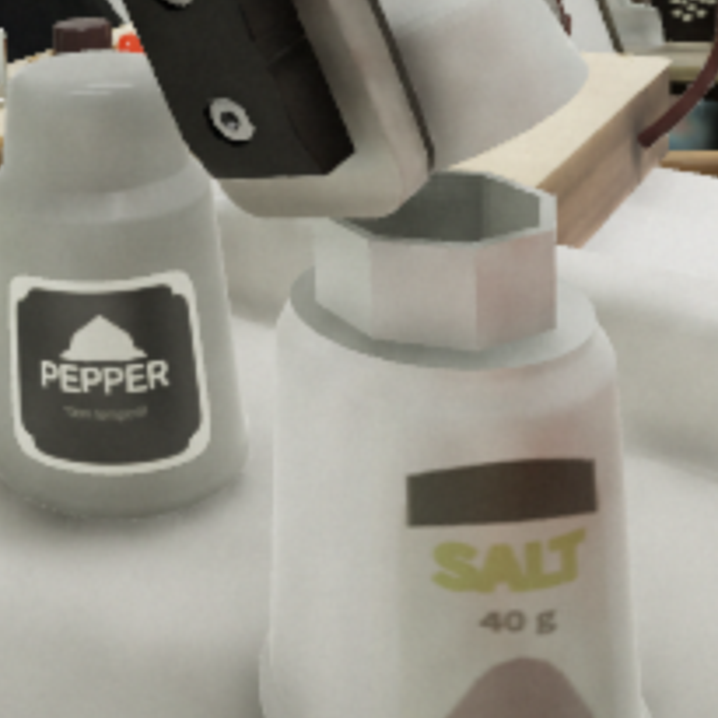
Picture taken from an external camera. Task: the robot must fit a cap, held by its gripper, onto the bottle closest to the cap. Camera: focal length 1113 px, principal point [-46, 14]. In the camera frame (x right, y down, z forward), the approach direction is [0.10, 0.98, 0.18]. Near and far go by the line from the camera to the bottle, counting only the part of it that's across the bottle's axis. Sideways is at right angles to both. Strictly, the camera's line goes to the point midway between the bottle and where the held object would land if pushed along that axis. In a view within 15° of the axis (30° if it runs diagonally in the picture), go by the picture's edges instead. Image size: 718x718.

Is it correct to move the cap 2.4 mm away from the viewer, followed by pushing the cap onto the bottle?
Not yet. Swing the cap's upper end 23° to the right, pivoting on its bottom. Then make that move, and slide it straight on.
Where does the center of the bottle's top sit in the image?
[432, 203]
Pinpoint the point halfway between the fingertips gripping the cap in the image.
[406, 123]
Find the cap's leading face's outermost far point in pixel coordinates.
[430, 79]
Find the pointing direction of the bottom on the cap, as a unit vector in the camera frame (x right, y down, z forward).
[0.46, 0.89, 0.03]
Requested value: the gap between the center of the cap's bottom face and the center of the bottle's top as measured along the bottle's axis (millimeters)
10.5 mm
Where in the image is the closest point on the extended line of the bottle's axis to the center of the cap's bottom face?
[430, 114]
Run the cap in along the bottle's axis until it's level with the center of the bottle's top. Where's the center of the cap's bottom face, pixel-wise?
[435, 211]
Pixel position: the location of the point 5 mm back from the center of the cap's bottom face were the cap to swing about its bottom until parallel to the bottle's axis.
[432, 76]
